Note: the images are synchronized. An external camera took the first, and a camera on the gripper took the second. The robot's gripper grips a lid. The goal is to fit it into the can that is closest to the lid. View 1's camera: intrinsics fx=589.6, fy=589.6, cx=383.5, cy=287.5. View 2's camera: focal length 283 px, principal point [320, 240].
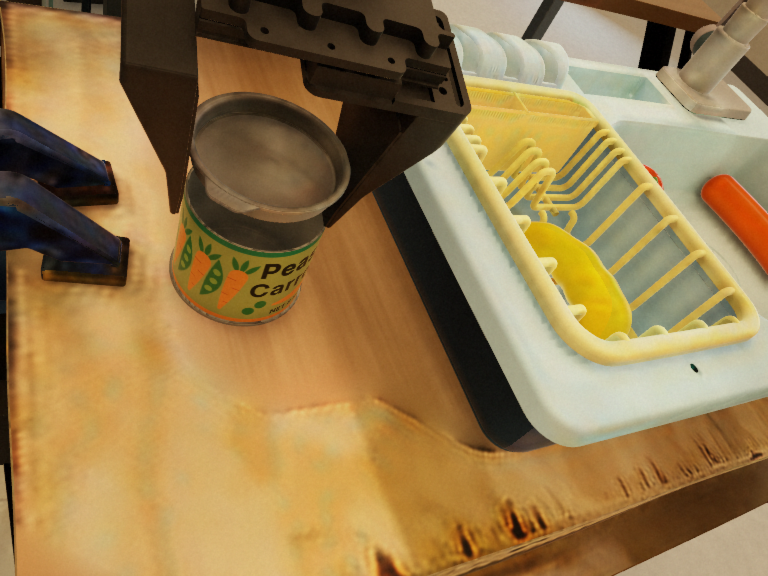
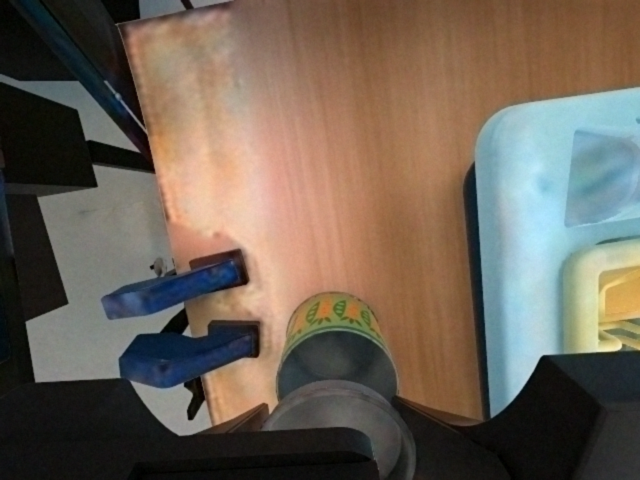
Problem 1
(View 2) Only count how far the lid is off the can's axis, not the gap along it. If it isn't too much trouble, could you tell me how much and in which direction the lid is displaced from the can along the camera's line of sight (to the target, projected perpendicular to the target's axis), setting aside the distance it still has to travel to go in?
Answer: 7 mm away from the camera

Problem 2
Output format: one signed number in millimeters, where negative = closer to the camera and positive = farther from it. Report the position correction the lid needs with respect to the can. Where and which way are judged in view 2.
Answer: -7

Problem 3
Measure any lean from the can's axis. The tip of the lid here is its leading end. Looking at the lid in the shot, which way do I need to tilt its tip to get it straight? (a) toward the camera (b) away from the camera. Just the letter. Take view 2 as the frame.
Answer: b

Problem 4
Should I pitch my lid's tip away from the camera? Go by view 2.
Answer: Yes.

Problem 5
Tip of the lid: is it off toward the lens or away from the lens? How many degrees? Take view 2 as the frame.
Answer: Toward the lens, 3°

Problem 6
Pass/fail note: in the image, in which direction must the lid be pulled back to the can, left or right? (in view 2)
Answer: Right
